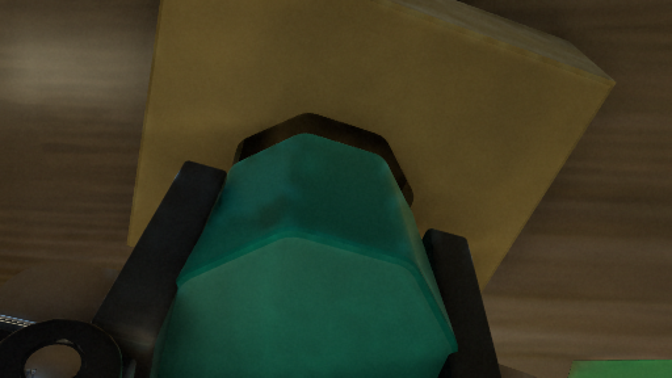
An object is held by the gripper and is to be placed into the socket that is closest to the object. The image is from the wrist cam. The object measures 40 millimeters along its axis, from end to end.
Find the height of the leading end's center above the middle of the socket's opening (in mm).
9.0 mm
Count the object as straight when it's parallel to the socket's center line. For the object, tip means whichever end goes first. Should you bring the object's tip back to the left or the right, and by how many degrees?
The right, 3°
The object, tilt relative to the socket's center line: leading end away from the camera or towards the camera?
Away
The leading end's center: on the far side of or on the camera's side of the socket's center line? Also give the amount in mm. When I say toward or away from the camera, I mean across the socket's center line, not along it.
Far side, 0.5 mm
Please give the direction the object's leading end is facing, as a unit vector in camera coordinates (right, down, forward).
[-0.01, -0.40, 0.92]
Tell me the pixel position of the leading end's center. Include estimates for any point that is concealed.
(313, 225)
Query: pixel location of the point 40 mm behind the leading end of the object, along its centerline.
(303, 366)
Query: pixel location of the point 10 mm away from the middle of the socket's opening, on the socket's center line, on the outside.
(312, 226)
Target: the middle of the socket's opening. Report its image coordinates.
(317, 199)
